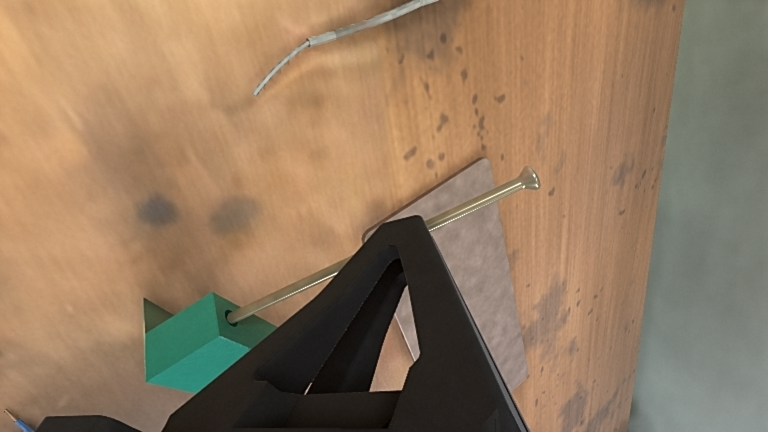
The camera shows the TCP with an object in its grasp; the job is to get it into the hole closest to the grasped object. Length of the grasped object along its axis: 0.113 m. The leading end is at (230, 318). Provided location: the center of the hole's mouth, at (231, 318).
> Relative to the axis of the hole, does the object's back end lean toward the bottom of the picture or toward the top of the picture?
down
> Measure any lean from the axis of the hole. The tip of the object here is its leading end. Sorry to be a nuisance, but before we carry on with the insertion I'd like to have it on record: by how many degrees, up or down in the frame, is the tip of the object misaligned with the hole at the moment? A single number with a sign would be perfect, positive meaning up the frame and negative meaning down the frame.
+6.3°
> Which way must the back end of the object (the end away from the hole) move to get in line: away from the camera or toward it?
Away from the camera
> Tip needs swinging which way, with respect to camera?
Toward the camera.
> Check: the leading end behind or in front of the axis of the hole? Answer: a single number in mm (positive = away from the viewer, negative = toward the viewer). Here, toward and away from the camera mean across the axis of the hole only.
-1.9
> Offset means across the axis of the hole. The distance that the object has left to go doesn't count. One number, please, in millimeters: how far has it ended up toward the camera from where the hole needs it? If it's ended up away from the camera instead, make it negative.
+1.9 mm
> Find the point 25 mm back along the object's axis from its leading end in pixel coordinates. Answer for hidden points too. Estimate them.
(289, 291)
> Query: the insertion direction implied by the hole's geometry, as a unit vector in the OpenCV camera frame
[-0.85, 0.53, 0.00]
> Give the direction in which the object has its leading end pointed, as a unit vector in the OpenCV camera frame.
[-0.89, 0.43, 0.17]
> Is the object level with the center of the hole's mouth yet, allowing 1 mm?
yes
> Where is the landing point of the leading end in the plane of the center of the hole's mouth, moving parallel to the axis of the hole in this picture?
(229, 319)
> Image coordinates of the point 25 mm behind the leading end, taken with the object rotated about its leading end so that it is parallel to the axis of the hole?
(289, 281)
